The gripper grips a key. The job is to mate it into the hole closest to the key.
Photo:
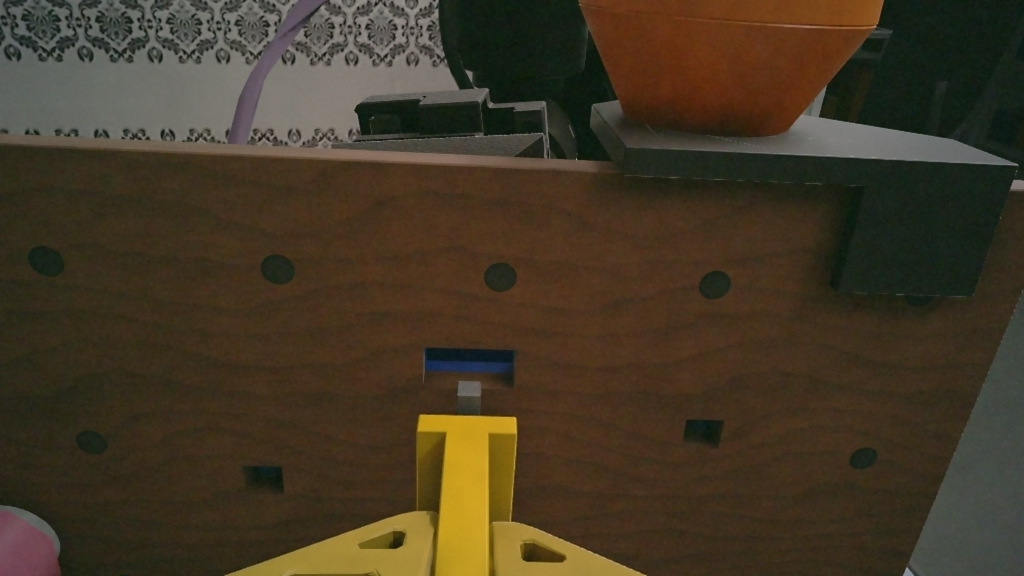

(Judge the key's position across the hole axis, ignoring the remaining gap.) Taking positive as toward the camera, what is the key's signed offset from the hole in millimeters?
+2.4 mm

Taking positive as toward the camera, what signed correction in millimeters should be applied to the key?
-2.4 mm
